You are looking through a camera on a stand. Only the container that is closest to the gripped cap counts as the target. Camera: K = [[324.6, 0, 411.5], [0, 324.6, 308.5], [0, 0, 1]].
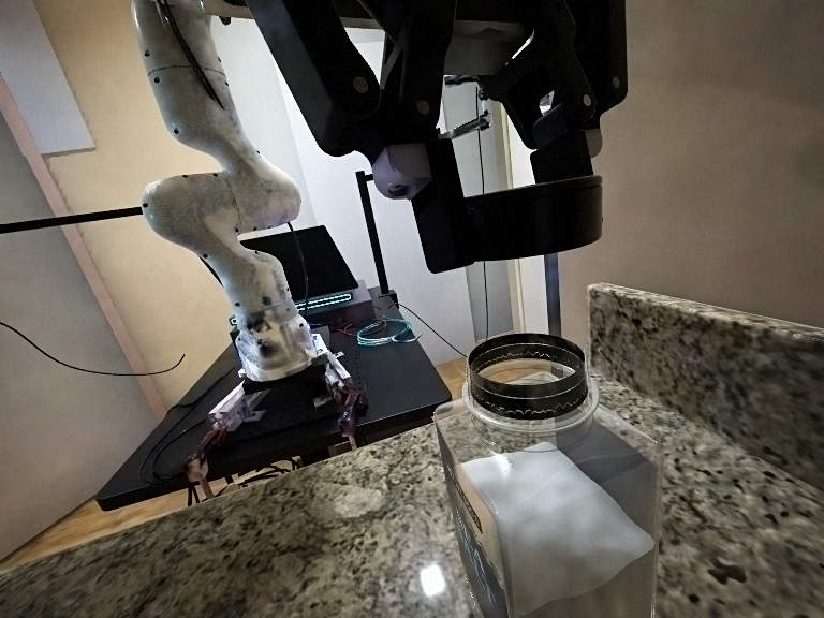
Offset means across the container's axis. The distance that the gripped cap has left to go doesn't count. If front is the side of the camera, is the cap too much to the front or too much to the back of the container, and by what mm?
Too much to the front, 3 mm.
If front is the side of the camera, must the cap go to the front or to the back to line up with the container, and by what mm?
To the back, 3 mm.
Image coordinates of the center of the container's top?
(523, 355)
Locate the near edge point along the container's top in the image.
(525, 387)
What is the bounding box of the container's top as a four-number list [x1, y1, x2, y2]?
[465, 331, 588, 387]
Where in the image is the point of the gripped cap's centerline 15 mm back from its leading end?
(513, 202)
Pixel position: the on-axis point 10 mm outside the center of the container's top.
(521, 333)
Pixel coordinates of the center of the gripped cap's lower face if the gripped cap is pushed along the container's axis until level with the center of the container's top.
(526, 359)
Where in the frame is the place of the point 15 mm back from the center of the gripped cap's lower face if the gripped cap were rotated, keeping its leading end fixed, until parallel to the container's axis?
(512, 202)
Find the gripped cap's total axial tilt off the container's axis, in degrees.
1°
